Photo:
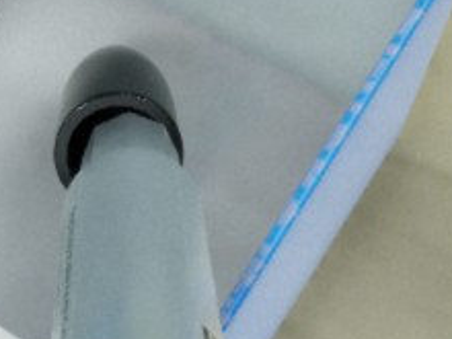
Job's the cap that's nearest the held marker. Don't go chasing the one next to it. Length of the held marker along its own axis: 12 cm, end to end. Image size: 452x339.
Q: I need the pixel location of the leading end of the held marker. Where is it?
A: (130, 158)
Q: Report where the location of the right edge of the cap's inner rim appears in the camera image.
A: (171, 153)
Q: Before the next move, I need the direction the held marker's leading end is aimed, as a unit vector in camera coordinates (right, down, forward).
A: [0.00, -0.38, 0.92]
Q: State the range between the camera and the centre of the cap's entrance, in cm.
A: 23.6 cm
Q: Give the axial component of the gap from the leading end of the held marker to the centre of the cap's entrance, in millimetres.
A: 0.6
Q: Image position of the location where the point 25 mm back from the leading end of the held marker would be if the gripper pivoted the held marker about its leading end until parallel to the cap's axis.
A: (133, 209)
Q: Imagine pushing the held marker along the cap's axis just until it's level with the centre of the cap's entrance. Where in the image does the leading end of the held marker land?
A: (130, 157)
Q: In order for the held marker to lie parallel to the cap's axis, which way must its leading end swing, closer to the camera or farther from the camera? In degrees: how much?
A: 1 degree farther
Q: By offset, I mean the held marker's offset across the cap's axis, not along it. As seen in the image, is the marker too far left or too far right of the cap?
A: Too far right
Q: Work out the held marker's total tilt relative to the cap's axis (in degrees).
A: 1
